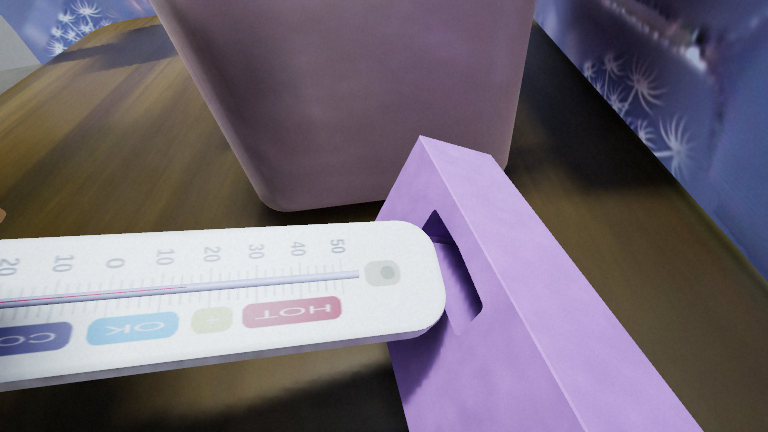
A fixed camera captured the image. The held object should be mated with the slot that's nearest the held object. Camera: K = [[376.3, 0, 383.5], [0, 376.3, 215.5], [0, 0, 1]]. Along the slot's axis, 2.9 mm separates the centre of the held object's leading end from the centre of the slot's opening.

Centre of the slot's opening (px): (445,265)
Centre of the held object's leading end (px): (436,274)
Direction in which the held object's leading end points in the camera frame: [0.97, -0.04, 0.25]
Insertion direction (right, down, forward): [0.89, 0.15, 0.43]
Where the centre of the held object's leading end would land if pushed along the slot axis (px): (445,274)
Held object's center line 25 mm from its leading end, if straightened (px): (351,265)
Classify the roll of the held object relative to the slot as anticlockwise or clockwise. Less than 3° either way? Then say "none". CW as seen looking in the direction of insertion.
Clockwise
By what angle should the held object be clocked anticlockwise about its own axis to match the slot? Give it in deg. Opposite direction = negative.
+17
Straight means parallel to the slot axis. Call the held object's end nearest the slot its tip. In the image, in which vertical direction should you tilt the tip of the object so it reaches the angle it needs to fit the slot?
Down
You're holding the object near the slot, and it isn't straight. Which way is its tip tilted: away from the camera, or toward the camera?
toward
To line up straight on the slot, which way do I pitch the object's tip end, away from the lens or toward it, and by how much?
Away from the lens, 12°
